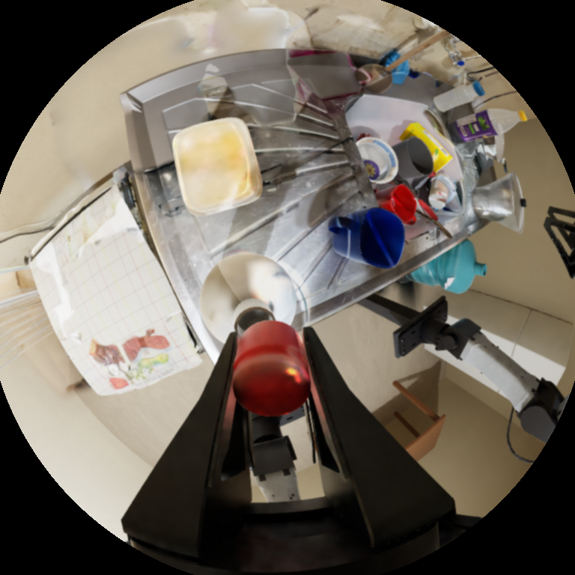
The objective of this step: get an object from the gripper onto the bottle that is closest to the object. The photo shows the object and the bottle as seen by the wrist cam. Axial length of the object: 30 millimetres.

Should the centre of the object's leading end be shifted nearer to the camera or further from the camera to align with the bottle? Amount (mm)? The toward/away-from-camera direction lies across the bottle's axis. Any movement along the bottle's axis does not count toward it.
nearer, 3 mm
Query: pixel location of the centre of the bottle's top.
(255, 327)
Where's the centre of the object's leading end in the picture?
(270, 348)
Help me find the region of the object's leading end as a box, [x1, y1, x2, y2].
[239, 318, 302, 373]
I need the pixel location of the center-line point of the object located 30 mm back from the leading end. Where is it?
(272, 394)
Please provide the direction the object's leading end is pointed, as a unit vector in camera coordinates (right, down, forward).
[-0.08, -0.24, 0.97]
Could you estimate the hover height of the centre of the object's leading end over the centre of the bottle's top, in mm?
21 mm
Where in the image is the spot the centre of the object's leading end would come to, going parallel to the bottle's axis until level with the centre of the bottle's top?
(263, 329)
